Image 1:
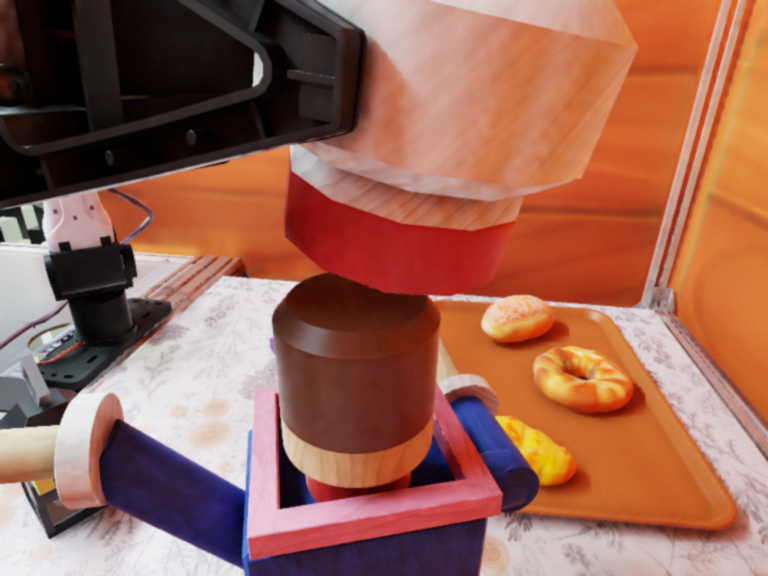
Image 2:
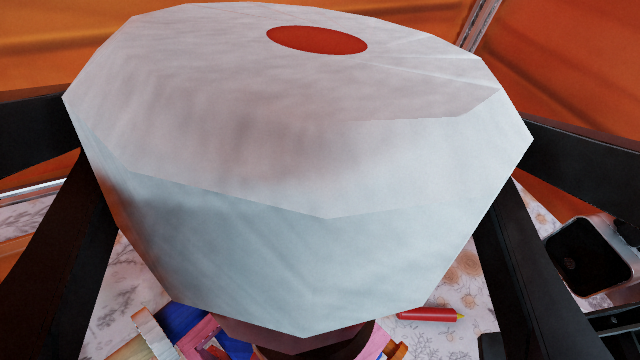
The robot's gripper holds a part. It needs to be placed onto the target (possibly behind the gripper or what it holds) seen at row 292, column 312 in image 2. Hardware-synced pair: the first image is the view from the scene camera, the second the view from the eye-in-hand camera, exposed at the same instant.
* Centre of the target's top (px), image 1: [356, 296]
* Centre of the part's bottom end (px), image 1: [392, 233]
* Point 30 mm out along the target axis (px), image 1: [355, 187]
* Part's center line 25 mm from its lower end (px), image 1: [415, 139]
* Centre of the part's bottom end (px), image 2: [294, 251]
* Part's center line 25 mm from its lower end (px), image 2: [301, 188]
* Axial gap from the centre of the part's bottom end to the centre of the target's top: 17.3 mm
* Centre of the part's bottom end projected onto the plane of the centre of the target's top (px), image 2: [291, 273]
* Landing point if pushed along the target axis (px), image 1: [391, 293]

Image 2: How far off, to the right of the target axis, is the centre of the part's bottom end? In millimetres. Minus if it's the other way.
-8.4

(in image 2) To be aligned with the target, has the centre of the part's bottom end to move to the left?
No

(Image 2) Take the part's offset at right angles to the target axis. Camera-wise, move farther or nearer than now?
Nearer

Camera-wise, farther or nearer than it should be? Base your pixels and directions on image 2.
Farther

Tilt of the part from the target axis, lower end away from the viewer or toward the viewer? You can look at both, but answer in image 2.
Toward

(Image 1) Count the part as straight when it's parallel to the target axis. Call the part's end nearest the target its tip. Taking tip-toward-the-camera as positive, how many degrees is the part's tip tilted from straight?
-8 degrees

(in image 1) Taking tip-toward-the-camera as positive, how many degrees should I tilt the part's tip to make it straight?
8 degrees
